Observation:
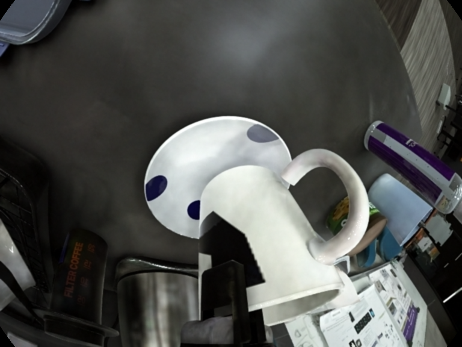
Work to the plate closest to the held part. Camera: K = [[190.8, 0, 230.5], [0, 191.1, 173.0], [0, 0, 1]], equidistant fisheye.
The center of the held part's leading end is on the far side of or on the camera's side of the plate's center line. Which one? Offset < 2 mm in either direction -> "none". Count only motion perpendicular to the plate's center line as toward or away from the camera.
far side

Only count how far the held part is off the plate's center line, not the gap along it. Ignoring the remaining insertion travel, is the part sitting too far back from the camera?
Yes.

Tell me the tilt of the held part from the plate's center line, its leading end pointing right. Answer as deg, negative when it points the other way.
6
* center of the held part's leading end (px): x=243, y=199
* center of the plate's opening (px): x=223, y=192
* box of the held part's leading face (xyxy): [201, 164, 282, 225]
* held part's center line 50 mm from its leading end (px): x=255, y=245
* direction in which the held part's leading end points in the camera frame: [-0.14, -0.59, 0.80]
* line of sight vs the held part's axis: 46 deg
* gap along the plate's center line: 6.7 mm
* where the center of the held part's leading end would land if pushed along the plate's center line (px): x=241, y=194
